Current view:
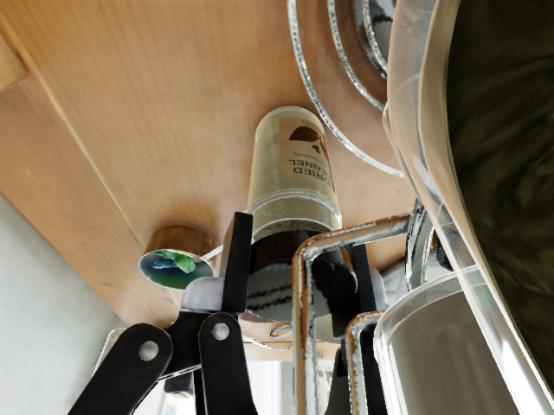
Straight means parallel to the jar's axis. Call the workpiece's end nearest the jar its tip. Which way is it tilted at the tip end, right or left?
left

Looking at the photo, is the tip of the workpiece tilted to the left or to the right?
To the left.

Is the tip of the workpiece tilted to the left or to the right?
The tip is tilted to the left.
